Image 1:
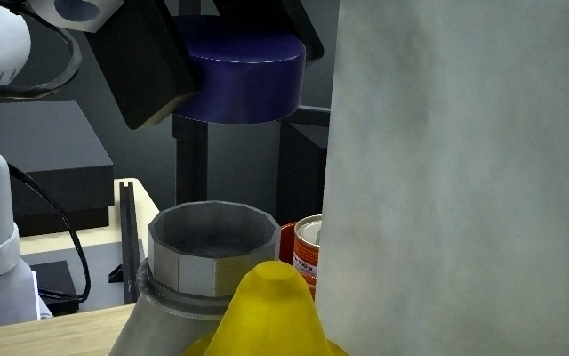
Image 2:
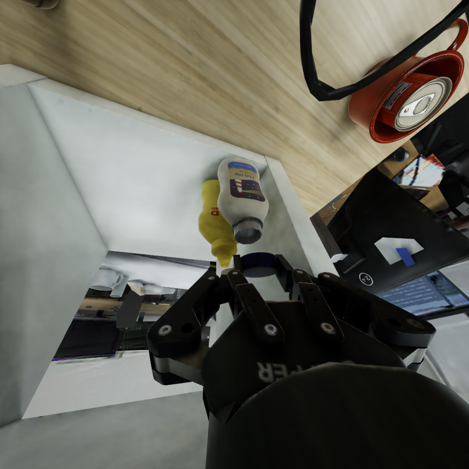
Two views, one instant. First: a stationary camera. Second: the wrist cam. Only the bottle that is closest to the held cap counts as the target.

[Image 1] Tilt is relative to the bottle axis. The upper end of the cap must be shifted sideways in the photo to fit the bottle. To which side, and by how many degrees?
Left, 3.7°
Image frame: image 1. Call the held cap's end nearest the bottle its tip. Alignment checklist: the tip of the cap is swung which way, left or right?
left
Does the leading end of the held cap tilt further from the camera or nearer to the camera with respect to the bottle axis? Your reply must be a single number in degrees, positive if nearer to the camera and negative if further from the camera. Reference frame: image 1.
-7.1
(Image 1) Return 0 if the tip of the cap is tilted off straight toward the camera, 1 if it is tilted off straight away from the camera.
1
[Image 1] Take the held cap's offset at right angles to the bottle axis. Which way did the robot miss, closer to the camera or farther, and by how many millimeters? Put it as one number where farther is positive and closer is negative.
+6 mm
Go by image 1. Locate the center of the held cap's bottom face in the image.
(220, 91)
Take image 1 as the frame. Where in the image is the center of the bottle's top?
(215, 226)
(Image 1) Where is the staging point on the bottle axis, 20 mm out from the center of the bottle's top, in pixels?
(216, 154)
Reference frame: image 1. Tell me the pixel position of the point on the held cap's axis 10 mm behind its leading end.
(224, 53)
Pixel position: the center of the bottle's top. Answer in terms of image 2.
(248, 236)
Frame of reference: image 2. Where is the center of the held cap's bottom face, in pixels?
(257, 259)
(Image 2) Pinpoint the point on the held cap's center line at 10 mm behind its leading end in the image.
(258, 268)
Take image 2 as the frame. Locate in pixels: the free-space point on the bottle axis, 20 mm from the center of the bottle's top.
(250, 250)
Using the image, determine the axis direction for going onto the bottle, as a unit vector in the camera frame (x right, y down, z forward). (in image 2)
[-0.07, -0.78, 0.62]
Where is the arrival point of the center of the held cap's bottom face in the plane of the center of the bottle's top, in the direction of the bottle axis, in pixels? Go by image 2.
(252, 234)
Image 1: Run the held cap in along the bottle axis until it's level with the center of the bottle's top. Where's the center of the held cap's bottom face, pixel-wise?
(217, 217)
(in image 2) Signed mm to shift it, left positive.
5 mm
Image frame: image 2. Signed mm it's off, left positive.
-5 mm
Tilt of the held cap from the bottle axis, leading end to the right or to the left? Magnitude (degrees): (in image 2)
right, 4.1°
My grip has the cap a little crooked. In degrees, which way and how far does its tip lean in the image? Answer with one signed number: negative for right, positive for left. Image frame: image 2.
-4.1°
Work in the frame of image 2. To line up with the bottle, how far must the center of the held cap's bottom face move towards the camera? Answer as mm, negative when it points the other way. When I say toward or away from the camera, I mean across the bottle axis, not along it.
-3
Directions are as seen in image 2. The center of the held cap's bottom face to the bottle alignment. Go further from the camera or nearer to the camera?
further
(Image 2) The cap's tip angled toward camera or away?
toward
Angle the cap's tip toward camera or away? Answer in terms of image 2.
away
